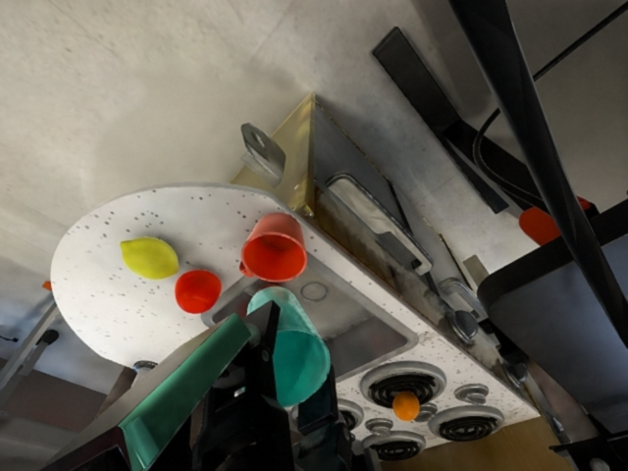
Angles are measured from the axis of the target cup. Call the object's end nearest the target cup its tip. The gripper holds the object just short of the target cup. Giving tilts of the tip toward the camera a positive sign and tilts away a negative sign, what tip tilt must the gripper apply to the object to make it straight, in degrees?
+24°
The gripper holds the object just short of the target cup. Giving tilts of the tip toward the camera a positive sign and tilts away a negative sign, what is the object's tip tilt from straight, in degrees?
-24°
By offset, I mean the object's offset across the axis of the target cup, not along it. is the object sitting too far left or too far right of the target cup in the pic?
too far right
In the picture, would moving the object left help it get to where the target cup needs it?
Yes
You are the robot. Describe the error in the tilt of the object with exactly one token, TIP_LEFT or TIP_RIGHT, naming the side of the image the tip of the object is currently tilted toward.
TIP_LEFT
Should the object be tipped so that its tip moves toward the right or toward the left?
Its tip should move toward the right.
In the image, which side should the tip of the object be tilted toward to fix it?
Right
